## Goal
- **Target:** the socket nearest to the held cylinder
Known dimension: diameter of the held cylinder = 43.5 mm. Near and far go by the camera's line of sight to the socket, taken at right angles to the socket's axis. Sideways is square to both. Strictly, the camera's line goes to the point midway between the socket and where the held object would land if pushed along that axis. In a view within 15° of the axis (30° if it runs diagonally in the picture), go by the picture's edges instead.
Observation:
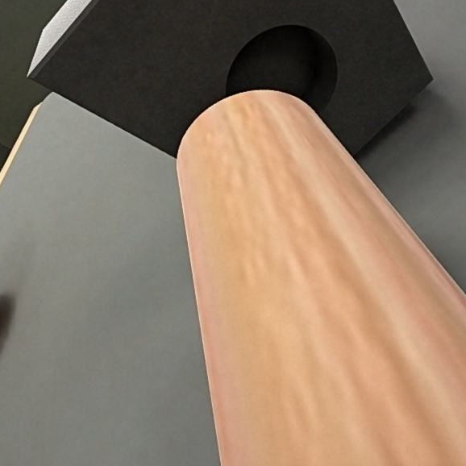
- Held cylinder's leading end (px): (255, 158)
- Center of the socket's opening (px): (284, 86)
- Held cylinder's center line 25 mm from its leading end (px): (282, 218)
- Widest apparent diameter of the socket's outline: 122 px
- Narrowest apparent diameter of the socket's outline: 102 px
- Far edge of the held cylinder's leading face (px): (290, 198)
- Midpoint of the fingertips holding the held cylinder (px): (378, 430)
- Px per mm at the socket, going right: 2.7

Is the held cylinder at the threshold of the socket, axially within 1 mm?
No
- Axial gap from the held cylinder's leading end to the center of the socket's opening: 31.4 mm
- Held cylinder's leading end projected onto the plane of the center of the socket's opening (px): (226, 108)

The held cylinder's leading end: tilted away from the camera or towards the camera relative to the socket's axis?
Away

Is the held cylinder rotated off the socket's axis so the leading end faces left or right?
Right
